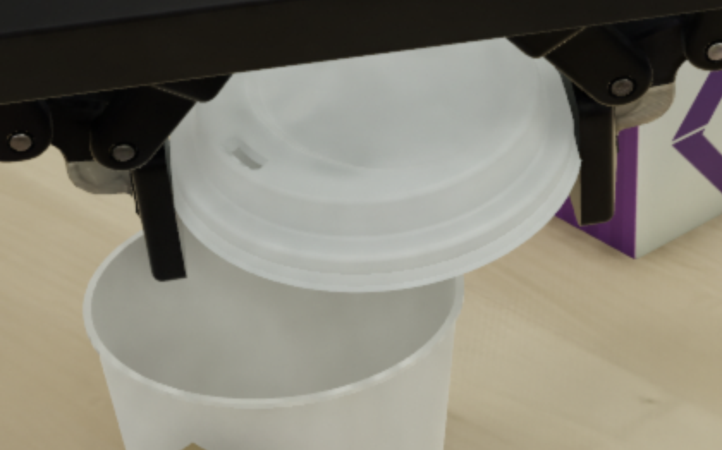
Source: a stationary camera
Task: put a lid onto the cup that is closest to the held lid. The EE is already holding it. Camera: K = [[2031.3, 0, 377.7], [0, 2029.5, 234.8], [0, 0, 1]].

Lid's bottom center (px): (373,146)
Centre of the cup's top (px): (273,289)
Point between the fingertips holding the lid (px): (382,249)
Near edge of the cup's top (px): (276,404)
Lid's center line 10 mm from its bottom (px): (369,107)
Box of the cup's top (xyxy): [82, 191, 464, 404]
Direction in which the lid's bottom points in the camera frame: [0.07, 0.73, 0.68]
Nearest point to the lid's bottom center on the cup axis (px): (264,184)
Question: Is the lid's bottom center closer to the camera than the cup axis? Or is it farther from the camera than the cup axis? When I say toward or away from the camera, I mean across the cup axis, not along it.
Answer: Farther
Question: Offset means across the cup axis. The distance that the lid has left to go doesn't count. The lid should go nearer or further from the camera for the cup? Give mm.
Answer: Nearer, 12.1 mm.
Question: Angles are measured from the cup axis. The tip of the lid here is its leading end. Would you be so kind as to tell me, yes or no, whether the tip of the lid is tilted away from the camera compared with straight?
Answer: Yes
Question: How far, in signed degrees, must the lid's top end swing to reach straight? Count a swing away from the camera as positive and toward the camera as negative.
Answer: +10.4°
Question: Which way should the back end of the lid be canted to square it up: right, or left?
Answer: It should be canted right.
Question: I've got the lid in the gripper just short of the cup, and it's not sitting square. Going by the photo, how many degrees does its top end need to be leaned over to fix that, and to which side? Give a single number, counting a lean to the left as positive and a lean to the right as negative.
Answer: -2.2°
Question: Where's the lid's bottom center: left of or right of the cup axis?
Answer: Right
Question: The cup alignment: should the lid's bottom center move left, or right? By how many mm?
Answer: 21.7 mm left
